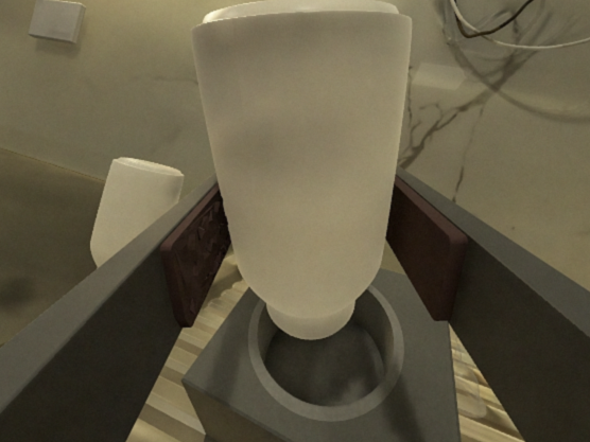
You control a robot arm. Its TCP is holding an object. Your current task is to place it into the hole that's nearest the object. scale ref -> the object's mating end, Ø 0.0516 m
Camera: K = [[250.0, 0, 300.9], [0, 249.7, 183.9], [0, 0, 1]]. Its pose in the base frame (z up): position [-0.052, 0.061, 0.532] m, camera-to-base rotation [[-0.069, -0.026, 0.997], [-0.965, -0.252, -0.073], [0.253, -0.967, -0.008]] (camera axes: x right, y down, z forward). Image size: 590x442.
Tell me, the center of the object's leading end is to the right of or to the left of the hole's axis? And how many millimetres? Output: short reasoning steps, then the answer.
Leading end at (310, 298), hole at (324, 323)
Gap along the axis ≈ 6.5 mm
Pushed straight in, it lands at (310, 308)
Its miss has a component of 13.6 px left
Scale that way ≈ 2.36 px/mm
Offset = 13.6 / 2.36 = 5.8 mm
So: left, 5.8 mm
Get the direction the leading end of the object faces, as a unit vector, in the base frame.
[0.42, -0.30, -0.85]
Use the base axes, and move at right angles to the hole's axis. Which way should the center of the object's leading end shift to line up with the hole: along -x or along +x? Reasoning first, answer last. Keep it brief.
Move right ≈ 5.7 mm, along [-0.13, -0.96, 0.25]
Move to the far side ≈ -6.9 mm, along [0.89, -0.01, 0.45]
x: 5.7 × -0.13 + -6.9 × 0.89 = -6.9 mm
So: -x
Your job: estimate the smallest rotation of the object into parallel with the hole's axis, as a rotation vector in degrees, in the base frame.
[1, 0, 1]
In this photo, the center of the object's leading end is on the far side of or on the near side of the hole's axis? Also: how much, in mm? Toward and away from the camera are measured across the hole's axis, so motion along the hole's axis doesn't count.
far side, 6.9 mm
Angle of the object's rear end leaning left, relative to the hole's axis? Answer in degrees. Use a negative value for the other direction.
1
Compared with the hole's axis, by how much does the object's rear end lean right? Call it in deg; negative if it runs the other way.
-1
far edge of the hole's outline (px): (322, 272)
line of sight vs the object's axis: 39°
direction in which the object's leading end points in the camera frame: [0.04, 0.89, 0.45]
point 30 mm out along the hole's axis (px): (325, 270)
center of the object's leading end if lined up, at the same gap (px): (324, 313)
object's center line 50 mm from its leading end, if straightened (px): (309, 196)
